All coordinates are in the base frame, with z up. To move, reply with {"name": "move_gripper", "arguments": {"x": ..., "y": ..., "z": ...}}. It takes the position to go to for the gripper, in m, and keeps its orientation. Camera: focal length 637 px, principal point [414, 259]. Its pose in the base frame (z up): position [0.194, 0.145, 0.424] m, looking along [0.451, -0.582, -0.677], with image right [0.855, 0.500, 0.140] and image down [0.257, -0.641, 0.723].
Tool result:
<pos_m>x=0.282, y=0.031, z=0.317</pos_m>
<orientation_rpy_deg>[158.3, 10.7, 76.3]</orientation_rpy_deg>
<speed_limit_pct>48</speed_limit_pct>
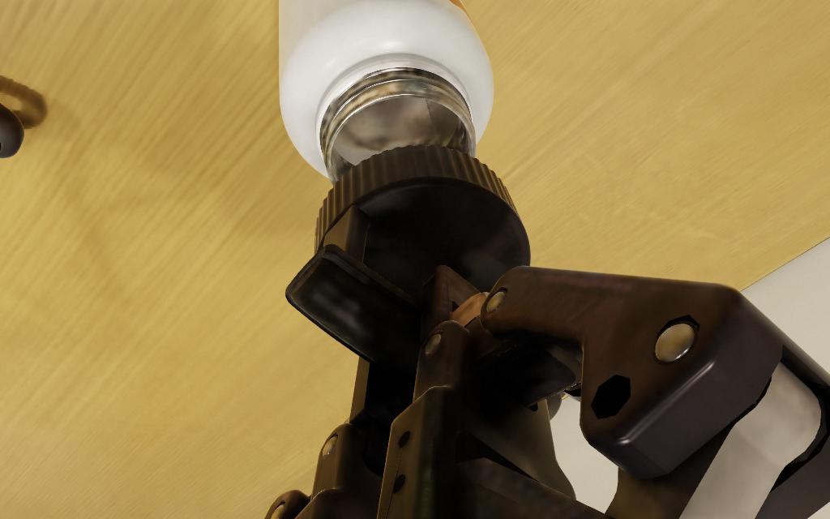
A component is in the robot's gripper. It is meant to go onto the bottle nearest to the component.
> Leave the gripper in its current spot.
{"name": "move_gripper", "arguments": {"x": 0.282, "y": 0.031, "z": 0.317}}

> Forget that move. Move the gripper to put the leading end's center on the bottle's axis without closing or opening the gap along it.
{"name": "move_gripper", "arguments": {"x": 0.282, "y": 0.031, "z": 0.317}}
